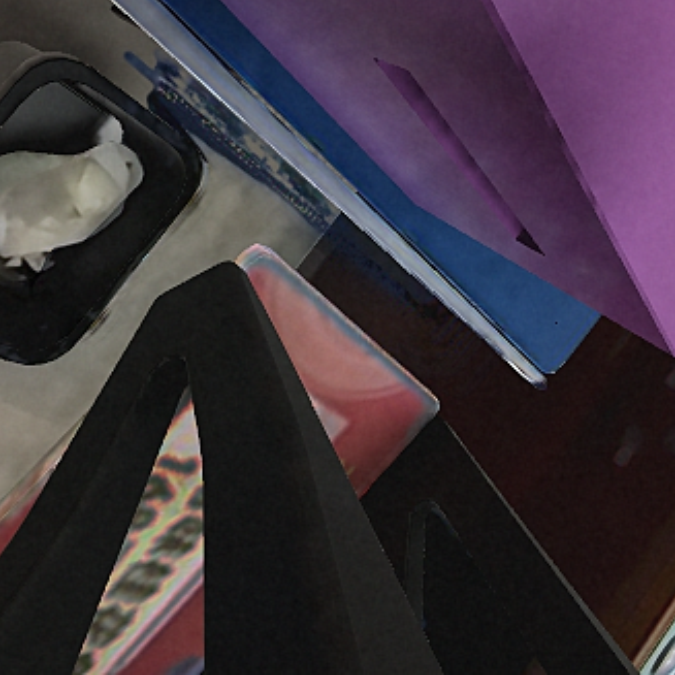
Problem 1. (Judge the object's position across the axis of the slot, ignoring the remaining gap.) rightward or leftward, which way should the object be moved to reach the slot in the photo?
leftward
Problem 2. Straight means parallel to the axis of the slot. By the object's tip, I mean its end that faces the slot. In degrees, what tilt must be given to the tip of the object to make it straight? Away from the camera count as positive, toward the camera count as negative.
-1.5°
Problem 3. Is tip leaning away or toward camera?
away
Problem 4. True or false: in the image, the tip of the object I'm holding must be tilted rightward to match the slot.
False
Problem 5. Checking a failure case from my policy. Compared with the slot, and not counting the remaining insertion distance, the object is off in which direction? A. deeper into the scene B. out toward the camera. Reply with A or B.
B
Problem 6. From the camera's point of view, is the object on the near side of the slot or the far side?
The near side.
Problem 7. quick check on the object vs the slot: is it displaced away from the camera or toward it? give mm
toward the camera, 2.6 mm
